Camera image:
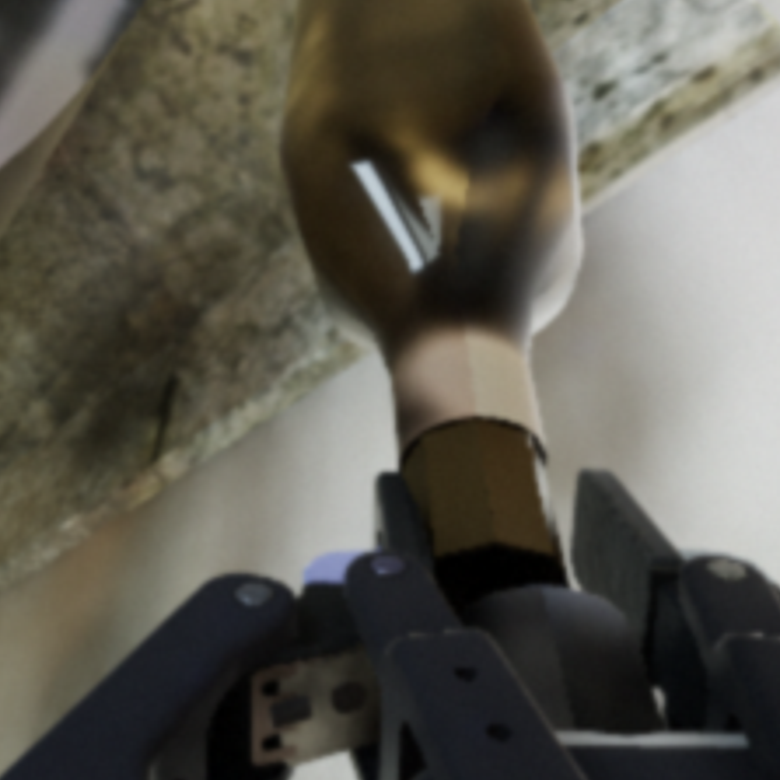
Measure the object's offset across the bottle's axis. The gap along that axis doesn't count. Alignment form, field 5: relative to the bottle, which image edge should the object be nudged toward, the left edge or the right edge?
Left edge

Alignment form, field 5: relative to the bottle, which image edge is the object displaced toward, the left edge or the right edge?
Right edge

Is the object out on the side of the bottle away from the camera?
Yes

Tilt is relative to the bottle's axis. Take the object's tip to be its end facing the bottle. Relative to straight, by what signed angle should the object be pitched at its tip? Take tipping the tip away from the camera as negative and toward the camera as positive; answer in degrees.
+5°

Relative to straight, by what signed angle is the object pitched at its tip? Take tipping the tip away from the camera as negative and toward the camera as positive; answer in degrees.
-5°
